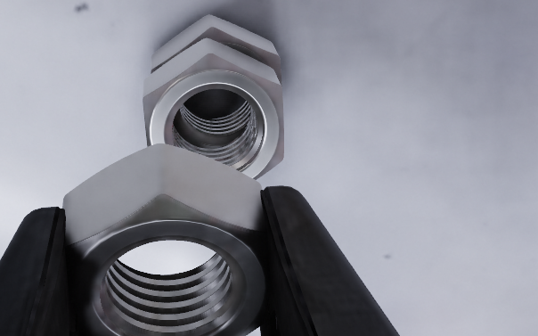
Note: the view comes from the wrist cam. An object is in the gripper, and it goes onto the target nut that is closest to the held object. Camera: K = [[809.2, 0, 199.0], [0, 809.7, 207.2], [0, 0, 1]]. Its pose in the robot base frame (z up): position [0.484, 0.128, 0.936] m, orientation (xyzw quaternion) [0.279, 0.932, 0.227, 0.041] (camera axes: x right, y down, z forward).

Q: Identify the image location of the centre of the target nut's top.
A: (214, 132)

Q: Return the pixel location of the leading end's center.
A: (165, 226)

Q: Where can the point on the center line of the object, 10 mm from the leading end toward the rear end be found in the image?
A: (168, 282)

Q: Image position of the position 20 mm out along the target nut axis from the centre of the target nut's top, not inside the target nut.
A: (223, 181)

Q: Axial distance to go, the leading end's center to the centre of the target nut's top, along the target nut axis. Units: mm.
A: 39 mm

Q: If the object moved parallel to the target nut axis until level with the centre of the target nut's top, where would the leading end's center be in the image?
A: (162, 118)

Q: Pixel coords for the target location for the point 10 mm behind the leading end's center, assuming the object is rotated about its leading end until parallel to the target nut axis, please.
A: (166, 267)

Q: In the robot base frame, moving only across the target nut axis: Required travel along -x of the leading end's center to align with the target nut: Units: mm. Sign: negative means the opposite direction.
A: +6

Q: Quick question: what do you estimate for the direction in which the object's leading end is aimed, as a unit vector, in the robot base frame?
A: [-0.09, -0.19, -0.98]

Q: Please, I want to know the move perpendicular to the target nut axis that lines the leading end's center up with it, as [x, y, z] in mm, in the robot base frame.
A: [-5.9, 7.0, 0.0]

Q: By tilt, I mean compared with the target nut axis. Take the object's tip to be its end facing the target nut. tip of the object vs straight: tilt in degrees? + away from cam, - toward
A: -12°

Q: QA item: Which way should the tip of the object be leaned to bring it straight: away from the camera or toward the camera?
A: The tip should be leaned 12° away from the camera.

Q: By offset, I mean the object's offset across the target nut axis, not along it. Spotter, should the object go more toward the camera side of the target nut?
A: No

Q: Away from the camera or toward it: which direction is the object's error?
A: Toward the camera.

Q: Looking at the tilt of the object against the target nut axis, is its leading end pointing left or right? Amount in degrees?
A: 0°

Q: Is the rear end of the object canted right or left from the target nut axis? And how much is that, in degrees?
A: 0°
